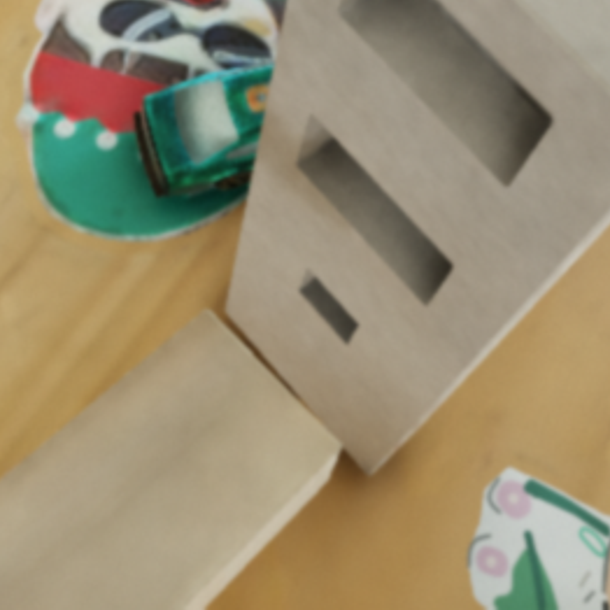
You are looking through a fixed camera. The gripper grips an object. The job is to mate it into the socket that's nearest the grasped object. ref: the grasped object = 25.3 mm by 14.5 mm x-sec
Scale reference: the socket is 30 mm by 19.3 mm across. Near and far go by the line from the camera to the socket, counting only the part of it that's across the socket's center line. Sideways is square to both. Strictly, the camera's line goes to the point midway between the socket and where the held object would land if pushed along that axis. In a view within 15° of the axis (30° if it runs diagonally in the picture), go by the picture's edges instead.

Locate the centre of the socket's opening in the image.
(370, 212)
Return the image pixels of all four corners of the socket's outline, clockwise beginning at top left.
(310, 111), (454, 266), (426, 307), (295, 165)
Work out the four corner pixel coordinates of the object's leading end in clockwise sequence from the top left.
(206, 305), (344, 445), (329, 479), (202, 348)
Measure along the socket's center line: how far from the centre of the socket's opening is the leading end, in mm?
28 mm
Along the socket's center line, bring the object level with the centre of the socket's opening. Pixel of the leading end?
(419, 261)
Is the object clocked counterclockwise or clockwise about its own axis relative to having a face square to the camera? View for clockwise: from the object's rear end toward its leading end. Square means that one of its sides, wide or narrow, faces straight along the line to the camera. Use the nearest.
Counterclockwise
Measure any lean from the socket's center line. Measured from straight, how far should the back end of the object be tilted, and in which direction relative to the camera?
4.6°, away from the camera
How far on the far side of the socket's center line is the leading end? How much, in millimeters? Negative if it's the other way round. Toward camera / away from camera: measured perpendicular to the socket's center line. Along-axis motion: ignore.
-3
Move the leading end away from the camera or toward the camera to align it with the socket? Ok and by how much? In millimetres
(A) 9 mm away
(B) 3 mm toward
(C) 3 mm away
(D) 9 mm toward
C
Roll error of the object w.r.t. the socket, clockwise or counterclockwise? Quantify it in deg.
Counterclockwise, 5.1°
